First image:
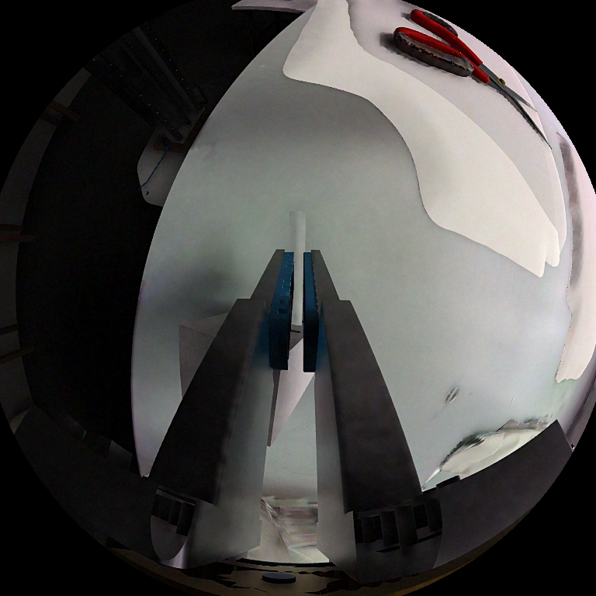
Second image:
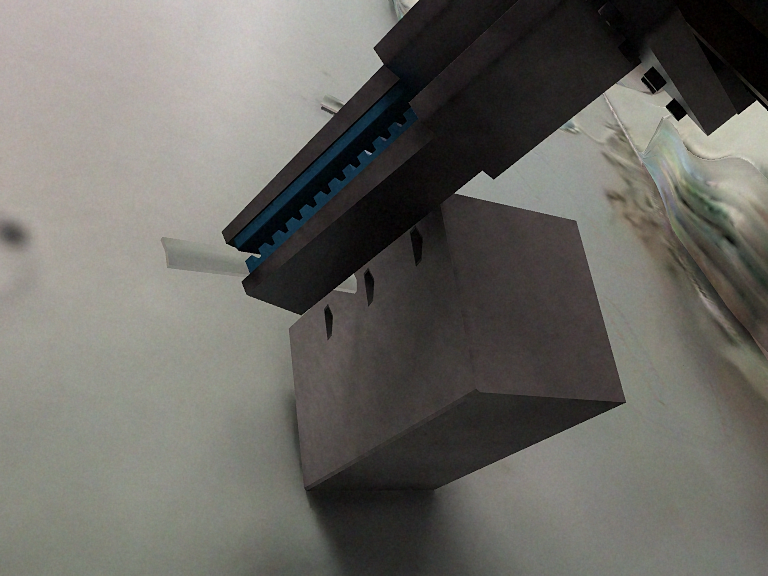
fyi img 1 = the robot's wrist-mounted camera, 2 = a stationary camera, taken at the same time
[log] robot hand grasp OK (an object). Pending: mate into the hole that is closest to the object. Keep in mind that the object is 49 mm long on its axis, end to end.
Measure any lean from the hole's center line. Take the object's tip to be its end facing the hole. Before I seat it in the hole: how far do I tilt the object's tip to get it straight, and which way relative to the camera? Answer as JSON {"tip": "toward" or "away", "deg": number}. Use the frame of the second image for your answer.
{"tip": "toward", "deg": 12}

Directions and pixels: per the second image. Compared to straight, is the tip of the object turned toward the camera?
No

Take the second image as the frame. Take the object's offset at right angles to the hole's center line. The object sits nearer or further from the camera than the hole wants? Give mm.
Further, 2.6 mm.

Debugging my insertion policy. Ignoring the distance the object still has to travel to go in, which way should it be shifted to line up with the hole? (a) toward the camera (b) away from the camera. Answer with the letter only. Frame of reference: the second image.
a
